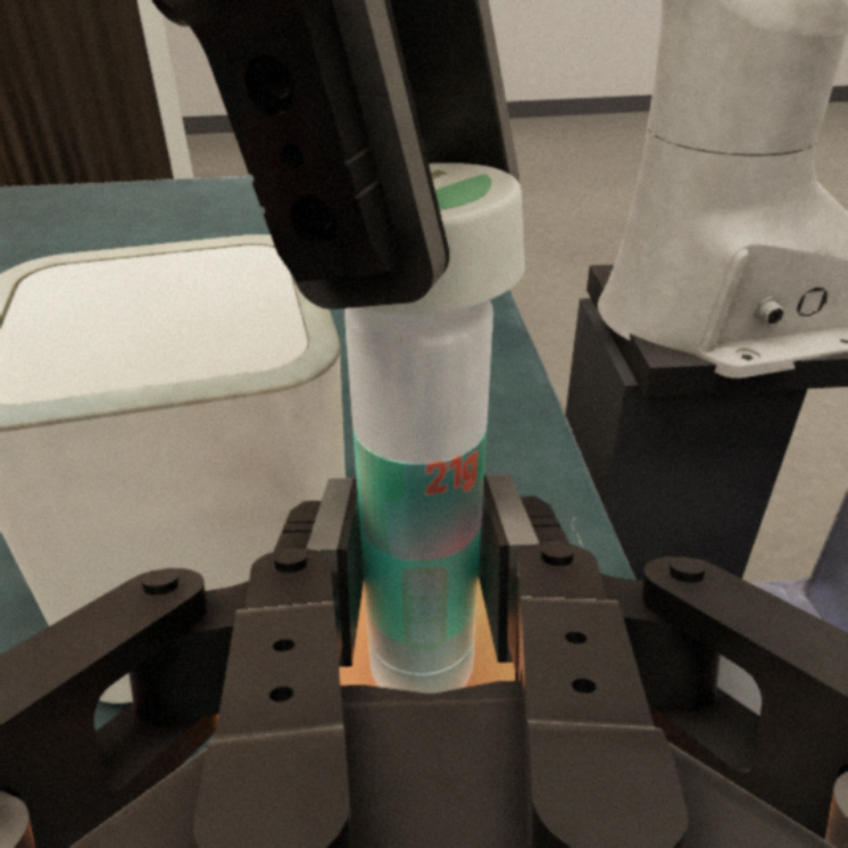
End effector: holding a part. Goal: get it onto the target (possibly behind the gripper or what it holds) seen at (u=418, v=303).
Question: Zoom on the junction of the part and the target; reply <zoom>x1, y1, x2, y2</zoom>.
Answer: <zoom>280, 130, 600, 450</zoom>
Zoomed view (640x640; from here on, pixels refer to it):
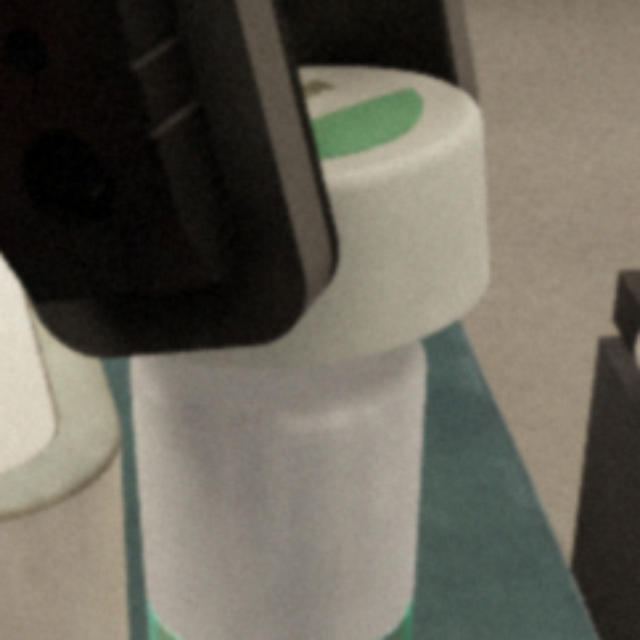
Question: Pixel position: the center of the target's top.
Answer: (277, 346)
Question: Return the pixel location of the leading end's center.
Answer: (296, 286)
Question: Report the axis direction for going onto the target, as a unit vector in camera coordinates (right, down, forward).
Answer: [0.01, 0.81, 0.59]
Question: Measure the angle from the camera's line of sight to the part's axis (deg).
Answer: 68°
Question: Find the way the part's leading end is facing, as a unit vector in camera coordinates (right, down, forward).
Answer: [0.09, 0.83, 0.55]
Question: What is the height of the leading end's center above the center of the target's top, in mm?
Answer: 3.5 mm
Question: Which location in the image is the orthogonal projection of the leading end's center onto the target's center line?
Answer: (277, 307)
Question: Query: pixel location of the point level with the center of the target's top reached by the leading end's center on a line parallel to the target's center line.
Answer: (297, 324)
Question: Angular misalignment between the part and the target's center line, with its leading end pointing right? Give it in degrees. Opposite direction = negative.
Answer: +5
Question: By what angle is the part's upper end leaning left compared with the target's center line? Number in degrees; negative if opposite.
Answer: +5
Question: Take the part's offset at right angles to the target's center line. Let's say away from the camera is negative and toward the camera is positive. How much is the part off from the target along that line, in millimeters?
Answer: -4.0 mm
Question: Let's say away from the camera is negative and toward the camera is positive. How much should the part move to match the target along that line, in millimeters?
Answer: +4.0 mm
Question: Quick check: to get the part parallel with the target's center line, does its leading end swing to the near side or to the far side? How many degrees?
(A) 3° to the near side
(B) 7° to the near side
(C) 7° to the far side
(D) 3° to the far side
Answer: D
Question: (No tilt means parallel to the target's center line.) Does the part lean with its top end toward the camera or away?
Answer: away
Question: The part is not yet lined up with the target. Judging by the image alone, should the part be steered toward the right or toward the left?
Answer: Toward the left
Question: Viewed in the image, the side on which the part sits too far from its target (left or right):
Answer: Right
